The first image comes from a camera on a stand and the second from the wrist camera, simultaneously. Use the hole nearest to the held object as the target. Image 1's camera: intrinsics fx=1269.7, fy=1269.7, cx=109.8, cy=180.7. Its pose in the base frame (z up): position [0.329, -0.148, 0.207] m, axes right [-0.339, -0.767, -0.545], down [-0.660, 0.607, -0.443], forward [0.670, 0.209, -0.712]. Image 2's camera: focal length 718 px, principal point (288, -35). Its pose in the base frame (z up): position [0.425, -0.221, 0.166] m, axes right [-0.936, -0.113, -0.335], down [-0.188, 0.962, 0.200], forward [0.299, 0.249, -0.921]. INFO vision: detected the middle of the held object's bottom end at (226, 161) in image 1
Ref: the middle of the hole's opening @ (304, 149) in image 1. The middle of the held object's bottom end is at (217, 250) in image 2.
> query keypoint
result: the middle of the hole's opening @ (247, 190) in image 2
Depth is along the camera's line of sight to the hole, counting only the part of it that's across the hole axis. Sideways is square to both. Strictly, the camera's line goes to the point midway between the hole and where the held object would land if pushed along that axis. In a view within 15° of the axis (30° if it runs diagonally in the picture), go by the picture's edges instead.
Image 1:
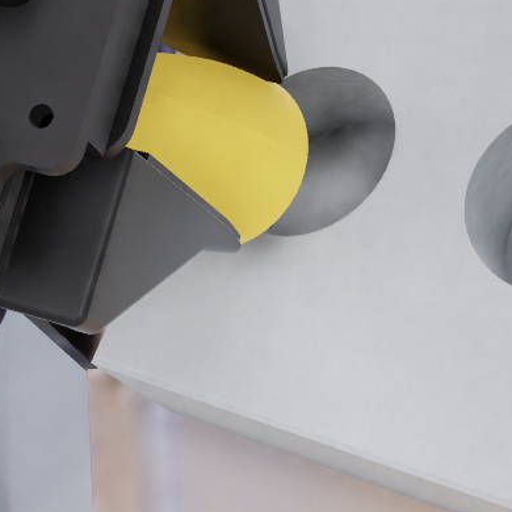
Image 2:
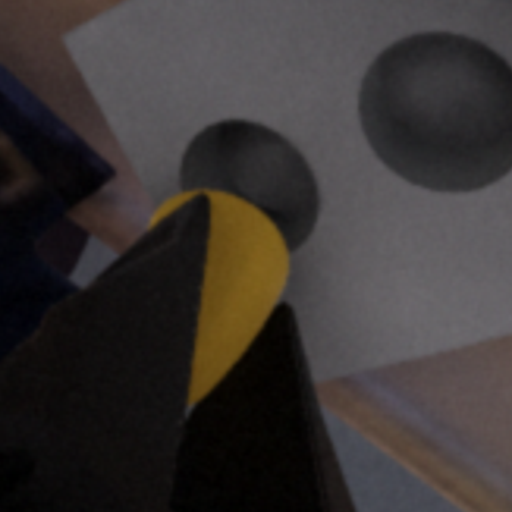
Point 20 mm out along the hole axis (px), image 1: (253, 94)
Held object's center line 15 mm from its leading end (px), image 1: (183, 135)
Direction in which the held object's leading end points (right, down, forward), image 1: [0.56, 0.28, 0.78]
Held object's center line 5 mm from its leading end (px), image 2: (210, 266)
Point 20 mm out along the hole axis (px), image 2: (208, 239)
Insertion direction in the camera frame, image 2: [0.33, -0.20, 0.92]
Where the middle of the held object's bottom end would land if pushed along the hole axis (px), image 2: (231, 232)
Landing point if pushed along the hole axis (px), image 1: (246, 179)
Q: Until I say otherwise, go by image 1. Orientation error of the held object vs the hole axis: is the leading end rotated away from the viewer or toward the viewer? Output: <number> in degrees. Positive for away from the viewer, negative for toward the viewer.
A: 7
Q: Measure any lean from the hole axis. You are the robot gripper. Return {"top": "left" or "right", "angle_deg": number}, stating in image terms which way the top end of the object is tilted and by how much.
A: {"top": "left", "angle_deg": 7}
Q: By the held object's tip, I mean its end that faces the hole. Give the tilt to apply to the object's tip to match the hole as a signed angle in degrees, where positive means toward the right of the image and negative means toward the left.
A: -7°
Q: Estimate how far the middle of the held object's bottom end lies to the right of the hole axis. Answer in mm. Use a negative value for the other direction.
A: -11
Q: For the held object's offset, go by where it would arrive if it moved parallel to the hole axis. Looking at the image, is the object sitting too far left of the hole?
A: Yes
